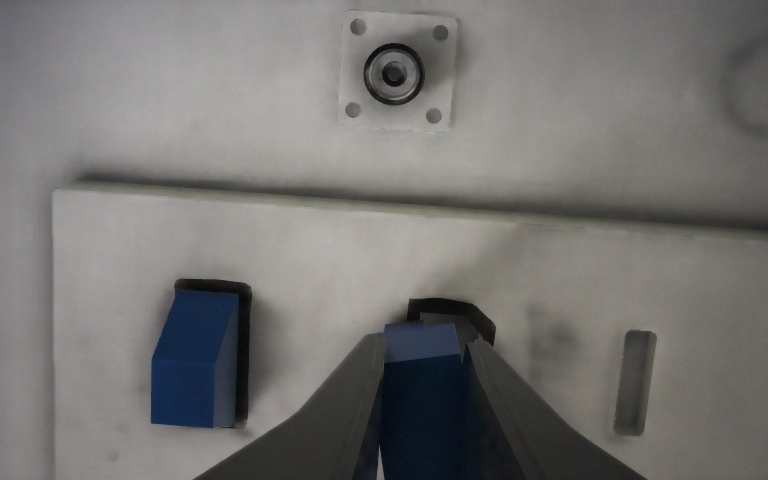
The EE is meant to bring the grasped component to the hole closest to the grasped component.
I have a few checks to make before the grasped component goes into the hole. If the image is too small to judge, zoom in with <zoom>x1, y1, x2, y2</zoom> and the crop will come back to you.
<zoom>320, 260, 540, 480</zoom>
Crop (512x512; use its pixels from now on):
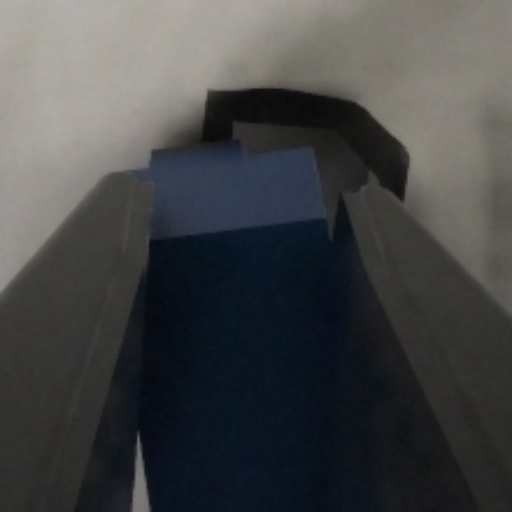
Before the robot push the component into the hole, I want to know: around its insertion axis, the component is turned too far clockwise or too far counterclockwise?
Too far counterclockwise
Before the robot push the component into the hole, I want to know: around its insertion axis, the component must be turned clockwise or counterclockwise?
Clockwise
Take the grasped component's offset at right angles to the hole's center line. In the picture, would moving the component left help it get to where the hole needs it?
No
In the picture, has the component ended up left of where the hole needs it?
Yes
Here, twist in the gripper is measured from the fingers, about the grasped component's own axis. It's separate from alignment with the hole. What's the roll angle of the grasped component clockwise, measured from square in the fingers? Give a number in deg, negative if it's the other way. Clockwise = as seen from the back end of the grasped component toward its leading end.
-11
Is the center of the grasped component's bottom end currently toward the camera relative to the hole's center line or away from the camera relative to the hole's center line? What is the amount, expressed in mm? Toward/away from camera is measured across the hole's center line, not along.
toward, 0.3 mm
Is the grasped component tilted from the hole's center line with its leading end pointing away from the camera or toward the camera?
away
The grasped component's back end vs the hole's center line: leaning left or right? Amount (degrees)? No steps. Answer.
right, 1 degree
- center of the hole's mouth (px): x=297, y=260
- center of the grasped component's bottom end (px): x=237, y=269
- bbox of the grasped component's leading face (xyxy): [152, 141, 314, 402]
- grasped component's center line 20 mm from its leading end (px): x=242, y=380
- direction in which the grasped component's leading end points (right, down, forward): [0.03, -0.17, 0.99]
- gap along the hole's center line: 1.9 mm
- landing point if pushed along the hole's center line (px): x=237, y=259
